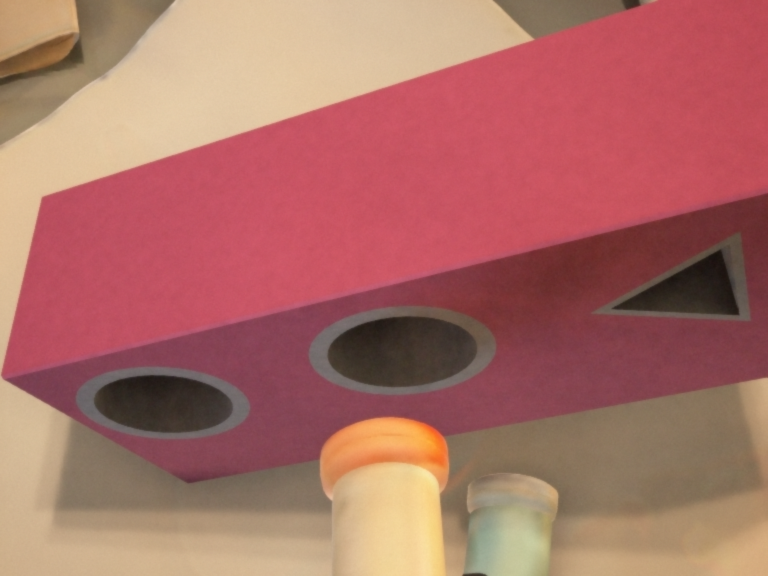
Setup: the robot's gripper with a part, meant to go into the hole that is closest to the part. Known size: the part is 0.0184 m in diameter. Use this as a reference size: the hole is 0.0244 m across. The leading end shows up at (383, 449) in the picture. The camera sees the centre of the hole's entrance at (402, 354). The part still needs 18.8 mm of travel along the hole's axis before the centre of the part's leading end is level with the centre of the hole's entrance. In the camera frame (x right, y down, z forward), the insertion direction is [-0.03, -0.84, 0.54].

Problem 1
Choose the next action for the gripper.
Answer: Tilt the part's tail end 12 degrees farther from the camera, pivoting on its leading end. Move the part 3.3 mm right and 6.3 mm farther from the camera. Then guide it straight in.

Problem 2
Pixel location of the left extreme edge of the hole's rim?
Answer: (326, 356)

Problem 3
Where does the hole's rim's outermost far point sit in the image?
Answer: (402, 387)

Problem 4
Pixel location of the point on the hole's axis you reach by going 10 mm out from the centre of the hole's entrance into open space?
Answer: (404, 410)

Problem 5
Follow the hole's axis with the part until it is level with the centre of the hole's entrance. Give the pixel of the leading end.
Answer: (380, 335)
